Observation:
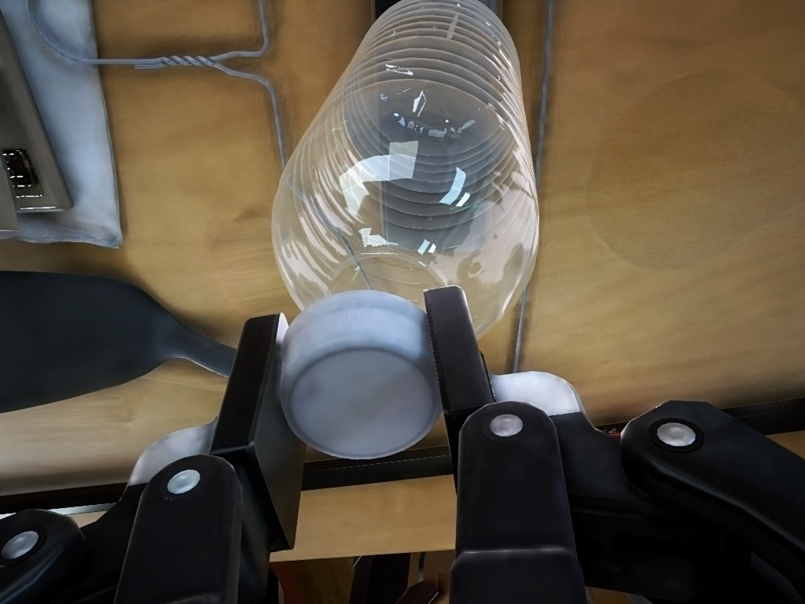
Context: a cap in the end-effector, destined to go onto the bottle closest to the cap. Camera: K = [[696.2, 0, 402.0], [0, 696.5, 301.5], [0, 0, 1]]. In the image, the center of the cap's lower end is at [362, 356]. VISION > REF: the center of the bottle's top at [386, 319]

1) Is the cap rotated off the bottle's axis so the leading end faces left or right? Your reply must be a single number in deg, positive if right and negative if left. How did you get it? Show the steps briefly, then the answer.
Leading end at [362, 356]
10 mm back along its center line: [363, 395]
If it were straight, that would be at [353, 394]
The difference has a component of 10.0 px right
At about 6.15 px/mm, that's 10.0 / 6.15 = 1.6 mm
Its rear end leans asin(1.6 / 10) = 9° that way, so its leading end points left
=> -9
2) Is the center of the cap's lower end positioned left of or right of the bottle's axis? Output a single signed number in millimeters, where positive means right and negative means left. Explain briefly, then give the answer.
Leading end at [362, 356], bottle at [386, 319]
Gap along the axis ≈ 12.4 mm
Pushed straight on, it lands at [372, 316]
Its miss has a component of 14.4 px left
Scale that way ≈ 5.28 px/mm
Offset = 14.4 / 5.28 = 2.7 mm
=> -2.7
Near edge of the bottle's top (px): [400, 256]
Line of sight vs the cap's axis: 39°
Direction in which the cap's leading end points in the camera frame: [-0.06, -0.57, 0.82]
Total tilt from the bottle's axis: 9°
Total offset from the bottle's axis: 2.7 mm
